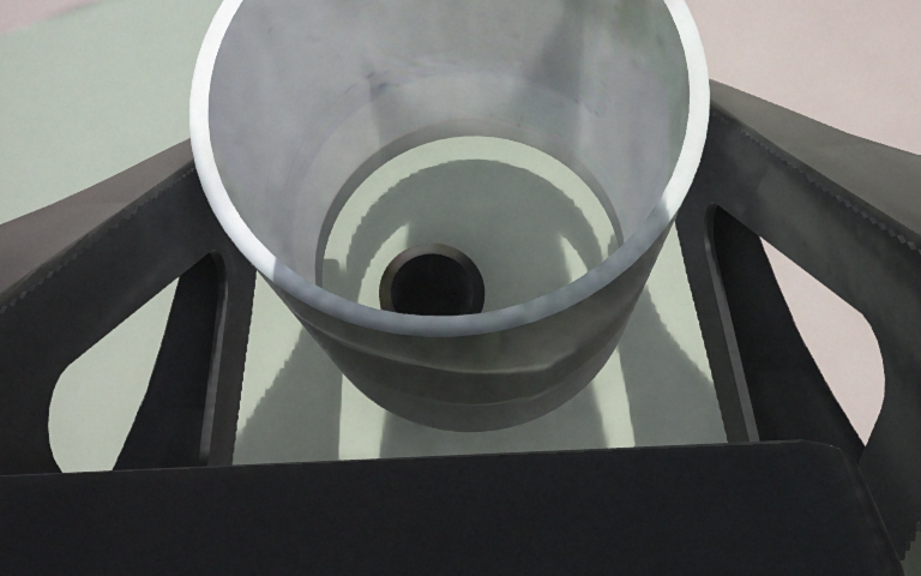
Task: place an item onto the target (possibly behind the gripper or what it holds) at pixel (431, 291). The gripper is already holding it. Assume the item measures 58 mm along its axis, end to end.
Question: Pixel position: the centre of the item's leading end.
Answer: (470,270)

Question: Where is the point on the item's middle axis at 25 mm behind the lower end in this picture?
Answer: (462,211)

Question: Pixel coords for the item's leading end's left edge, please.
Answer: (312,260)

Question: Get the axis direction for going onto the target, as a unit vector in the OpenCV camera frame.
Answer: [-0.04, 0.33, 0.94]

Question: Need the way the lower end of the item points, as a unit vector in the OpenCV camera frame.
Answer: [0.06, 0.31, 0.95]

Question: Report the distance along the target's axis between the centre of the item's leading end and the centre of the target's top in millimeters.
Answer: 3.4 mm

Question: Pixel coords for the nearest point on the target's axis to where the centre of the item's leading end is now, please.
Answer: (432,284)

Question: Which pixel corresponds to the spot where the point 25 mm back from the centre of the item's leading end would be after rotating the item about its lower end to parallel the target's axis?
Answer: (480,208)

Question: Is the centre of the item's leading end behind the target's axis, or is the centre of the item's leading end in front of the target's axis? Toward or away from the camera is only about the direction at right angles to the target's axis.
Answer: Behind

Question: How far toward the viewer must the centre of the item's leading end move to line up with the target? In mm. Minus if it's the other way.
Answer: 3.1

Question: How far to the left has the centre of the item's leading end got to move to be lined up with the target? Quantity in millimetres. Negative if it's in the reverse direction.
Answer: 6.1

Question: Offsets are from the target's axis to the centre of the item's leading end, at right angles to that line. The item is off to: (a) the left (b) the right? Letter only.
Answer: b

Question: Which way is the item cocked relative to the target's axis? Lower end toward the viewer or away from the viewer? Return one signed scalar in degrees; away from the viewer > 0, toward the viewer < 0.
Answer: 1.5

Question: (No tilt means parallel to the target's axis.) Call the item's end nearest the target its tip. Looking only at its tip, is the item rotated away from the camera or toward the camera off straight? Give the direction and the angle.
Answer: Away from the camera, 1.5°

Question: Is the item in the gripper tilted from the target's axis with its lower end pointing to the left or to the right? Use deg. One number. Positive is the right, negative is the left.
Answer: 5.6

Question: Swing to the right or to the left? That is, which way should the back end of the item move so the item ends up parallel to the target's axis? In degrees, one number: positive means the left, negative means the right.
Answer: -5.6
